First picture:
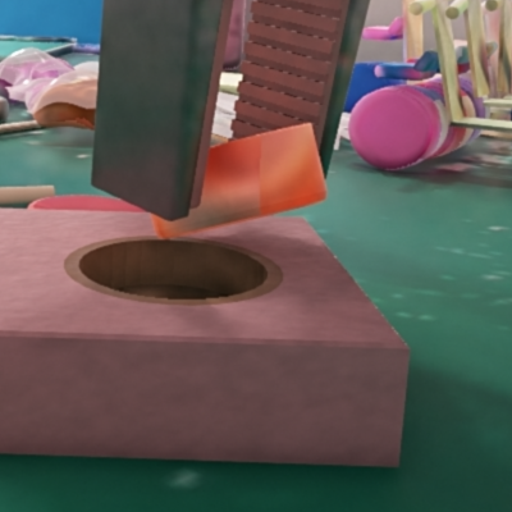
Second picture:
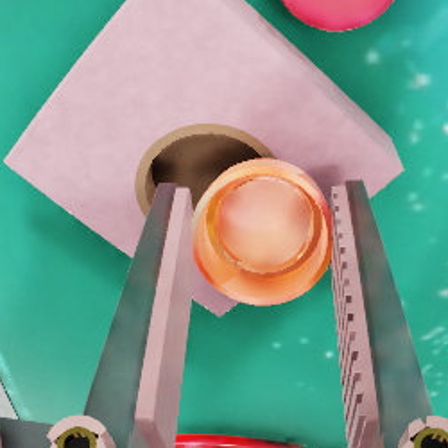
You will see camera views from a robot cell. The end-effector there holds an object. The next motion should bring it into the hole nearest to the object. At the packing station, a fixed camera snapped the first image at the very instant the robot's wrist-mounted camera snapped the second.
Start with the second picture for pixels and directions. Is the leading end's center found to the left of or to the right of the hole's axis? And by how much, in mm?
14.4 mm right

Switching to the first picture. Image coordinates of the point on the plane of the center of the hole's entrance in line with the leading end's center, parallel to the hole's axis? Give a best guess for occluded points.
(239, 257)

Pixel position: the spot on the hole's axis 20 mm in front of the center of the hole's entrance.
(176, 157)

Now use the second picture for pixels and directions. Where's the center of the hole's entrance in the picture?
(209, 192)

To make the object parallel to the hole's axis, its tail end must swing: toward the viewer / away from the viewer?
Away

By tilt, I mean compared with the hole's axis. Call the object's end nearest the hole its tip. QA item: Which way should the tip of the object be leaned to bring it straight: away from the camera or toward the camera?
The tip should be leaned 22° toward the camera.

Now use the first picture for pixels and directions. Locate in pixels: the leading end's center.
(242, 220)

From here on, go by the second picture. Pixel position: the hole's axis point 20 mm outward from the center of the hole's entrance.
(201, 239)

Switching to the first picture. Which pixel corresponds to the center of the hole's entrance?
(171, 266)

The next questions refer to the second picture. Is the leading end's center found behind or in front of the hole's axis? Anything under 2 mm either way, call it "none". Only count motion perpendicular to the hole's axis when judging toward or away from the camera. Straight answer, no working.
Behind

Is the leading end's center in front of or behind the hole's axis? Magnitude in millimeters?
2.9 mm behind

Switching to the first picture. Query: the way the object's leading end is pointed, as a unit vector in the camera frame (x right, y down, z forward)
[0.23, 0.97, -0.09]

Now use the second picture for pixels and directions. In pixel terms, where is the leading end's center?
(264, 222)

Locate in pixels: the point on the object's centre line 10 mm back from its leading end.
(264, 232)

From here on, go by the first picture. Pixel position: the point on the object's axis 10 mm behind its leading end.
(228, 168)

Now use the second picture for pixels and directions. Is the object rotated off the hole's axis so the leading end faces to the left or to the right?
Right

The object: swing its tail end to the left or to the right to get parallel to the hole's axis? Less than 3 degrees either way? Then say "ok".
ok

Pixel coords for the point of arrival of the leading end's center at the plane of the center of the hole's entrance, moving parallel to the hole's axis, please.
(264, 206)
